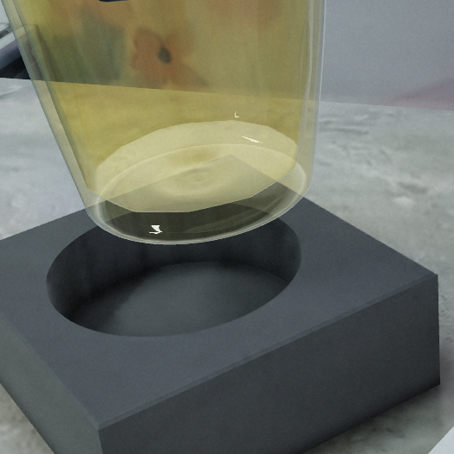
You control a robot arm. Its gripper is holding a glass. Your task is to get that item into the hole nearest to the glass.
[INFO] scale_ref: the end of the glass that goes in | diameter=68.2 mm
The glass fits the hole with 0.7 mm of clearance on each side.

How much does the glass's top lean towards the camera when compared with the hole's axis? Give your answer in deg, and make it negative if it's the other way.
0
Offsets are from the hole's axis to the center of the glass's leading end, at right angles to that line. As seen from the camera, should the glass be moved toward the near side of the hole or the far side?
near
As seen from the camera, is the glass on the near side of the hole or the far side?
far
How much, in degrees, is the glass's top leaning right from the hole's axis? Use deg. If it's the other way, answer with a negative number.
-1
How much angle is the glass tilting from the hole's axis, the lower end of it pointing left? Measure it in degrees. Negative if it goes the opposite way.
-1
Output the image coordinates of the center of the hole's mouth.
(172, 262)
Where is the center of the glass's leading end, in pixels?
(199, 189)
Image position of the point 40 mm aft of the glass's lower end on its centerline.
(176, 48)
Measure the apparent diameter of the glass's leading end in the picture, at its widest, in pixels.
228 px
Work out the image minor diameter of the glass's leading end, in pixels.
103 px
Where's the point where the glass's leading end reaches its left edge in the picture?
(87, 208)
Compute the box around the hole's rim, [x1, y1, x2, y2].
[46, 201, 301, 336]
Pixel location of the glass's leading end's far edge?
(190, 143)
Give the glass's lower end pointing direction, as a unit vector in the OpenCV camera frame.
[0.15, 0.84, 0.51]
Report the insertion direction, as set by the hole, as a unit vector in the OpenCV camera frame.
[0.14, 0.85, 0.51]
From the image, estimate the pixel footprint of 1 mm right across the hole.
3.7
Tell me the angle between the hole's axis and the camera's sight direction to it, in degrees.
60 deg
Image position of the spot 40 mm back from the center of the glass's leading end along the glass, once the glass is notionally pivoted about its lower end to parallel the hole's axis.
(178, 47)
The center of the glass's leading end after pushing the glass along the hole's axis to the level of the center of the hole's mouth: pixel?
(206, 241)
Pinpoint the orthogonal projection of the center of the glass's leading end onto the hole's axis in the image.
(164, 209)
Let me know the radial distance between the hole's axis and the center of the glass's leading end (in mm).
13.2 mm
